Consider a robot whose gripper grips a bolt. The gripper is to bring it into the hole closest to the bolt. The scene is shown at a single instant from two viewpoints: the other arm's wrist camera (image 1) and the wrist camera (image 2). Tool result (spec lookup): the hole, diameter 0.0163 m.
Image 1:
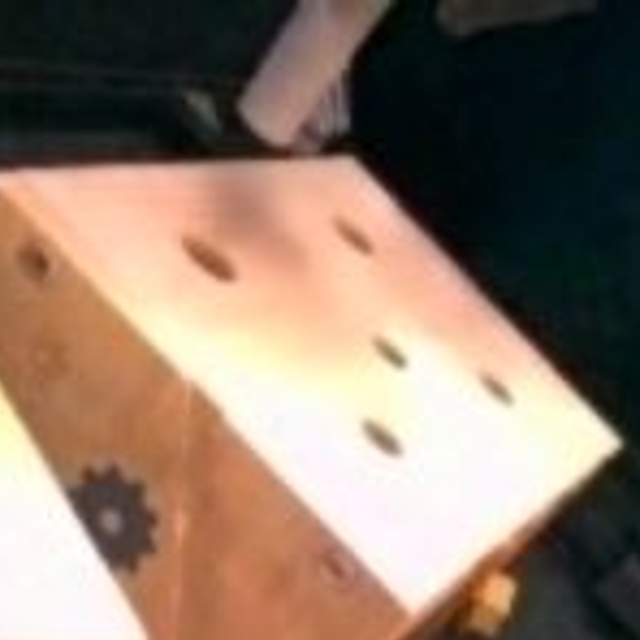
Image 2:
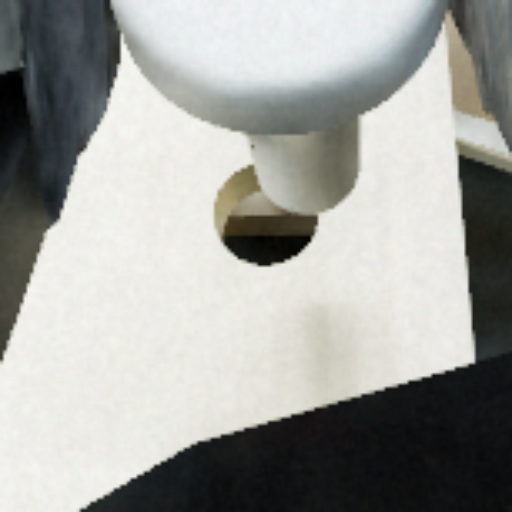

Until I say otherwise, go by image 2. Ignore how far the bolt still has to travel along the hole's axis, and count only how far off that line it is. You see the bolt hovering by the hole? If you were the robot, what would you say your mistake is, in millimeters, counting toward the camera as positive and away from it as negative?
+5.6 mm

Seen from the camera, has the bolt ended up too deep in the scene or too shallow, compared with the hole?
Too shallow

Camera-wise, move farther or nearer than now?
Farther

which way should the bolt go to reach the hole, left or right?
left

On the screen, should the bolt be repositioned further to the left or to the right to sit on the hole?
It should be repositioned further to the left.
